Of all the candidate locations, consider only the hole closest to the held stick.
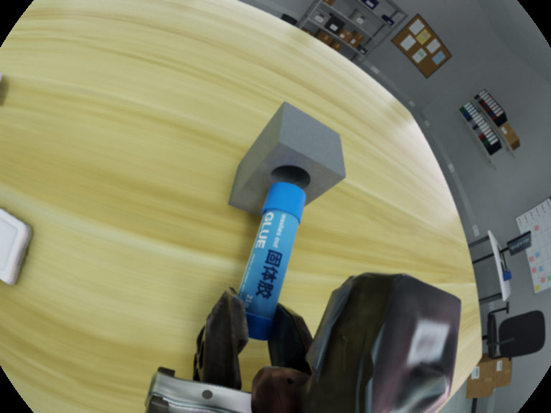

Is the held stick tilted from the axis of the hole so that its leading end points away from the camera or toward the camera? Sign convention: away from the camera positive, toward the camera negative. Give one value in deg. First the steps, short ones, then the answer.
If it were straight, the held stick would be seen about 54° from end-on
It's seen about 59° from end-on
Its back end leans 59 - 54 = 5° away from the camera, so its leading end points toward the camera
So: -5

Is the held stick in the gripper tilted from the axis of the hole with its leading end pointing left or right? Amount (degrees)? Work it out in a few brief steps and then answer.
Leading end at (288, 192)
50 mm back along its center line: (268, 259)
If it were straight, that would be at (282, 260)
The difference has a component of 14.2 px left
At about 1.65 px/mm, that's 14.2 / 1.65 = 8.6 mm
Its back end leans asin(8.6 / 50) = 10° that way, so its leading end points right
So: 10 deg right

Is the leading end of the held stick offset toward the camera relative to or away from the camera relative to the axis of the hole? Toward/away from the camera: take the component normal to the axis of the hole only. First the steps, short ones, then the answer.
Leading end at (288, 192), hole at (290, 179)
Gap along the axis ≈ 5.7 mm
Pushed straight in, it lands at (288, 186)
Its miss has a component of 7.5 px away from the camera
Scale that way ≈ 0.88 px/mm
Offset = 7.5 / 0.88 = 8.5 mm
So: away
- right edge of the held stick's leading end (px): (306, 197)
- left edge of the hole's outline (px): (269, 177)
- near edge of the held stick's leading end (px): (288, 182)
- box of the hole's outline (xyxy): [269, 165, 310, 191]
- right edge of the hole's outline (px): (310, 180)
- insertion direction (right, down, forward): [0.10, -0.84, 0.53]
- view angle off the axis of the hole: 50 deg
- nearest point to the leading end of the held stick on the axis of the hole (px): (289, 185)
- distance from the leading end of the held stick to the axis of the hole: 8.6 mm
